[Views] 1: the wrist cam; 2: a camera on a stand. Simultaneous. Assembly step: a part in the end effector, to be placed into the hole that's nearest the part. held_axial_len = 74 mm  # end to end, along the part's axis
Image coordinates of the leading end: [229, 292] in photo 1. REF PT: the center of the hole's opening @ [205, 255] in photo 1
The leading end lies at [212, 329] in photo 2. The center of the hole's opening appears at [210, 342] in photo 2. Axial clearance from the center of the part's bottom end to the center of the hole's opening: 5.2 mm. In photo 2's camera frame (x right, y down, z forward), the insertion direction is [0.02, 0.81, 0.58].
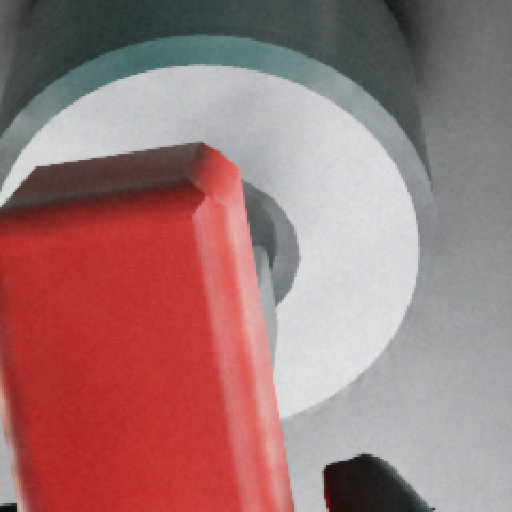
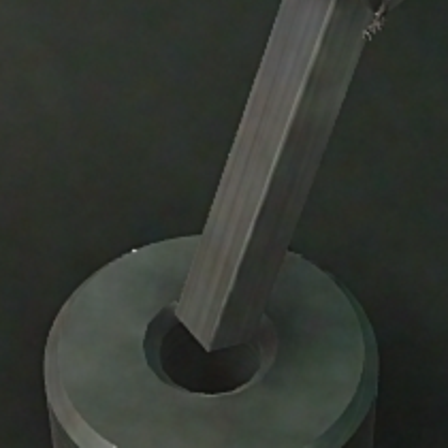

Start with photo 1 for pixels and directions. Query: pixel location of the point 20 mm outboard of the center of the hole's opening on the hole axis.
[199, 383]

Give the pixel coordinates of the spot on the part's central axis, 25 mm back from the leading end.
[213, 367]

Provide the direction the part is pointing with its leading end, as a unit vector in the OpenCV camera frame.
[0.03, -0.08, 1.00]

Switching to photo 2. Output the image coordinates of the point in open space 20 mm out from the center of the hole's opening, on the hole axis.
[208, 231]

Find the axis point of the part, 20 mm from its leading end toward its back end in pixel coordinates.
[259, 200]

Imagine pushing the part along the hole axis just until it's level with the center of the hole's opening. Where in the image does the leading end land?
[213, 356]

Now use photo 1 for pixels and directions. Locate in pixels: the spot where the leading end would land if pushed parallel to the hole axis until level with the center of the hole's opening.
[230, 261]

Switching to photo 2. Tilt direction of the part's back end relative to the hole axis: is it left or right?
right

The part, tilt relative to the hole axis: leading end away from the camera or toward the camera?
toward

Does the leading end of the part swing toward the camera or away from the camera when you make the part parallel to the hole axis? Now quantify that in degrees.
away, 10.5°

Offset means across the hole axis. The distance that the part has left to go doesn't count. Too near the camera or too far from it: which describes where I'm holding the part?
Too near the camera.

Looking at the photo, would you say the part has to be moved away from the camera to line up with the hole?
Yes

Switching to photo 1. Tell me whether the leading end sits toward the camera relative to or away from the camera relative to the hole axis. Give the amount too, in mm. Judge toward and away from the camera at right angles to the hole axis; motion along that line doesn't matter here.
away, 0.6 mm
